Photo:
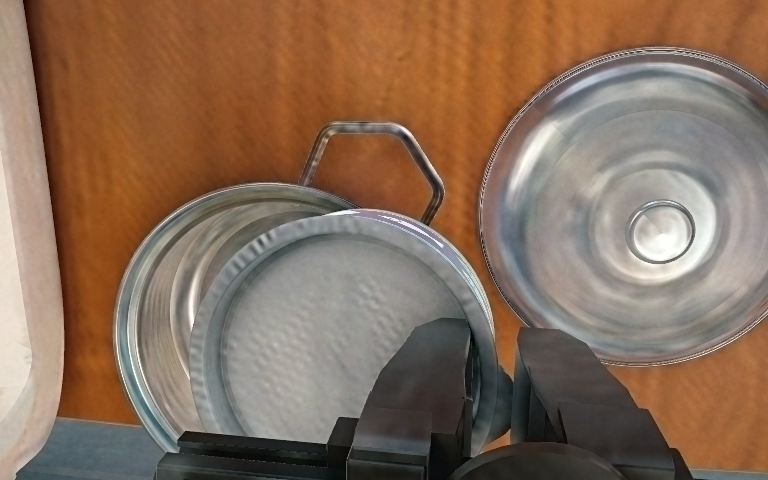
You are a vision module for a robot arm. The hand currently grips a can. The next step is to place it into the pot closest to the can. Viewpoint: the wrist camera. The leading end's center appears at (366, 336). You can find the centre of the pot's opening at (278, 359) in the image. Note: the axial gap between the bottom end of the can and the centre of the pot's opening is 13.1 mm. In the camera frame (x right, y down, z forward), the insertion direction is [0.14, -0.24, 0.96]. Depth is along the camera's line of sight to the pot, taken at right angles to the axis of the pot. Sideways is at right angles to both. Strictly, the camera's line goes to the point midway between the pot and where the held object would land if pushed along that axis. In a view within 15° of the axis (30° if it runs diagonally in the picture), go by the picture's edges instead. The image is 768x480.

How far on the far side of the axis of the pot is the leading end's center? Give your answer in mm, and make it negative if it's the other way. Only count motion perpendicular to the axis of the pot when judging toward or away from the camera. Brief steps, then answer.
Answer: Leading end at (366, 336), pot at (278, 359)
Gap along the axis ≈ 13.1 mm
Pushed straight in, it lands at (374, 317)
Its miss has a component of 84.2 px nearer to the camera
Scale that way ≈ 3.26 px/mm
Offset = 84.2 / 3.26 = 25.8 mm
So: -25.8
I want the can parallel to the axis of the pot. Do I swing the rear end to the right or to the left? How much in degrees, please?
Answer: right, 5 deg
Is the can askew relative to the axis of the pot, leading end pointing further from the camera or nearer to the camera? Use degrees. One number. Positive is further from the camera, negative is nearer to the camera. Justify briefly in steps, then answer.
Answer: If it were straight, the can would be seen about 24° from end-on
It's seen about 19° from end-on
Its rear end leans 24 - 19 = 5° nearer to the camera, so its leading end points further from the camera
So: 5
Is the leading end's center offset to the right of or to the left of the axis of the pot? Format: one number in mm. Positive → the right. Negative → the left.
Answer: 17.2
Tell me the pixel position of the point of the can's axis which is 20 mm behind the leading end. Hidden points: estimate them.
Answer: (349, 359)
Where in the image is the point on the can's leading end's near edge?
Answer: (432, 227)
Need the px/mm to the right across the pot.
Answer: 3.5
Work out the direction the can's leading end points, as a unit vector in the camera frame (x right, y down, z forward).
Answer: [0.16, -0.12, 0.98]
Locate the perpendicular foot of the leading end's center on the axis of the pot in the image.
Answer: (264, 379)
